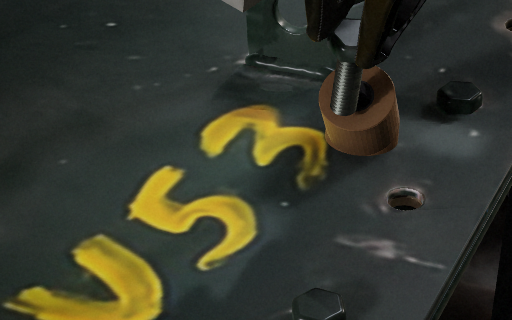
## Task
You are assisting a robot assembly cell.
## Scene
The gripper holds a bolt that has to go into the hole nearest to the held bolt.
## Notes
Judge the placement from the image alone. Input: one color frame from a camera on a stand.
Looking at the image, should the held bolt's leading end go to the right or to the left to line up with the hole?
Right
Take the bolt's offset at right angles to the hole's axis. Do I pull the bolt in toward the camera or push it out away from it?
Push it out away from the camera, 5.5 mm.
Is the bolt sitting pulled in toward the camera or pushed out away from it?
Pulled in toward the camera, 5.5 mm.
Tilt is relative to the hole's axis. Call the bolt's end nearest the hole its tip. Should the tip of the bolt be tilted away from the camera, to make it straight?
Yes
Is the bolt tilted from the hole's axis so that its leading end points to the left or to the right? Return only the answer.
Left
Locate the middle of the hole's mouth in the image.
[356, 95]
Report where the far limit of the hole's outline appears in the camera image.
[353, 82]
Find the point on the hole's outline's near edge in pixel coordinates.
[359, 109]
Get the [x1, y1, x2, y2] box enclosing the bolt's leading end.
[329, 98, 356, 117]
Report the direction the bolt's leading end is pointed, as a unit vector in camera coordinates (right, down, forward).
[-0.06, 0.65, 0.76]
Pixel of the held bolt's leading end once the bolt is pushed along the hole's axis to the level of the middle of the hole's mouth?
[344, 113]
